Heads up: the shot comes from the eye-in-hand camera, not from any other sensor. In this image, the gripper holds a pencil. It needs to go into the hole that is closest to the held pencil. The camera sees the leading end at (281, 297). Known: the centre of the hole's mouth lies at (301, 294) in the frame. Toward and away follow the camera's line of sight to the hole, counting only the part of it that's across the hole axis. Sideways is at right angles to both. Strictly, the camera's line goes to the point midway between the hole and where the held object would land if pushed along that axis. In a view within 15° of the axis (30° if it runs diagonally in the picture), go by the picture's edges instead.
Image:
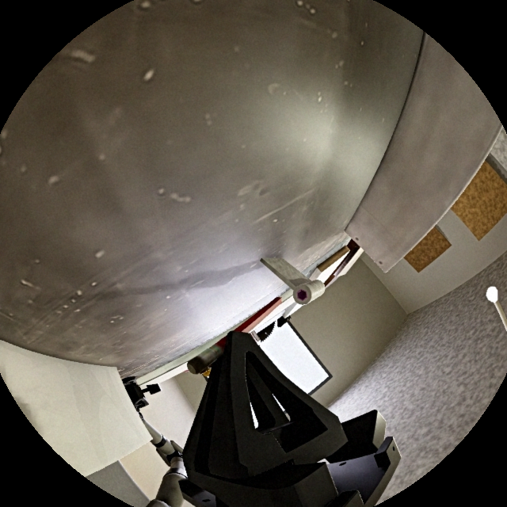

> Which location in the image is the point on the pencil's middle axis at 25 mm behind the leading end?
(271, 306)
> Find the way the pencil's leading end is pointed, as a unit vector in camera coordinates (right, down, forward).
[0.47, -0.11, 0.87]
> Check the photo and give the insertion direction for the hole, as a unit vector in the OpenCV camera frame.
[0.59, 0.02, 0.81]
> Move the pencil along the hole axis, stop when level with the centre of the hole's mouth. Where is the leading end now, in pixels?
(290, 294)
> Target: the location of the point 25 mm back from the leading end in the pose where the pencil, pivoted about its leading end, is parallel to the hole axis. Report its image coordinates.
(268, 302)
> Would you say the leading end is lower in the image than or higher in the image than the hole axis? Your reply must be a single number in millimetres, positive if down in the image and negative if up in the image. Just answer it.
-5.5
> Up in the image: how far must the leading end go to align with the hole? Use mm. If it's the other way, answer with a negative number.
-5.5
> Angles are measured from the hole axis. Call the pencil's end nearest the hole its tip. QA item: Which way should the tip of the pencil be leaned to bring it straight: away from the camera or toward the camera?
The tip should be leaned 3.5° toward the camera.
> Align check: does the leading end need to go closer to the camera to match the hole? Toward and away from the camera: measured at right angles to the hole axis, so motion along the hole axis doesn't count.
yes
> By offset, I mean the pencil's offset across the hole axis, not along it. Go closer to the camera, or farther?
Closer.
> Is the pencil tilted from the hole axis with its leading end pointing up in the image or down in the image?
up
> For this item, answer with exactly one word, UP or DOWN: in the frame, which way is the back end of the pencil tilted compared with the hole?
DOWN
